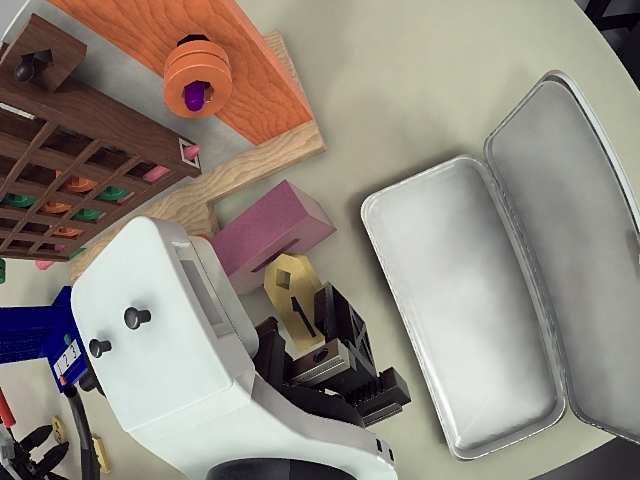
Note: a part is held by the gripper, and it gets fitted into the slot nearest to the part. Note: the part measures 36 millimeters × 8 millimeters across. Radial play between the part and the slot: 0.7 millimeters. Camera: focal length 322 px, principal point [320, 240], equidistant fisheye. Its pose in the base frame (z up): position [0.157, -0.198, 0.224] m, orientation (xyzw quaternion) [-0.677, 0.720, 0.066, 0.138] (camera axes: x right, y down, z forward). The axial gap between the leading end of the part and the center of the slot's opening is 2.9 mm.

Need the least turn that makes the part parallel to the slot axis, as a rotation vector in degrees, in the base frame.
[1, -1, 3]
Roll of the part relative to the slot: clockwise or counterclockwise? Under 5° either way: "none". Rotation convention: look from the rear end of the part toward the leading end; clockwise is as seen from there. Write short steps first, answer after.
Across its leading end, its midline runs from [268, 268] to [287, 251]
Matched to the slot, that would run from [264, 268] to [290, 251]
So it's rolled about 21° counterclockwise
Answer: Counterclockwise
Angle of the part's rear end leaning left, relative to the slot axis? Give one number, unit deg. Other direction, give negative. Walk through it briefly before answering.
Leading end at [277, 260]
50 mm back along its center line: [316, 331]
If it were straight, that would be at [320, 328]
The difference has a component of 4.1 px left
At about 1.67 px/mm, that's 4.1 / 1.67 = 2.5 mm
Its rear end leans asin(2.5 / 50) = 3° that way, so its leading end points right
Answer: 3
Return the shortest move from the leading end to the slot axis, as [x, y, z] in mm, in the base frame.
[0.0, 0.0, 0.2]
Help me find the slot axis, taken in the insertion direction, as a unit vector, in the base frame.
[0.86, 0.52, 0.00]
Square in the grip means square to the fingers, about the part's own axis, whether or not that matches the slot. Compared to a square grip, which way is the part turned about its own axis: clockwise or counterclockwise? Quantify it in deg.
Counterclockwise, 21°
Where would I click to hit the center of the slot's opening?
[275, 256]
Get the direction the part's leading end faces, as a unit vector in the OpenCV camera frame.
[-0.49, -0.84, 0.25]
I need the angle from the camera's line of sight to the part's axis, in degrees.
75°
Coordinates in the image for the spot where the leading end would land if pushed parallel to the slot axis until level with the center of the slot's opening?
[275, 256]
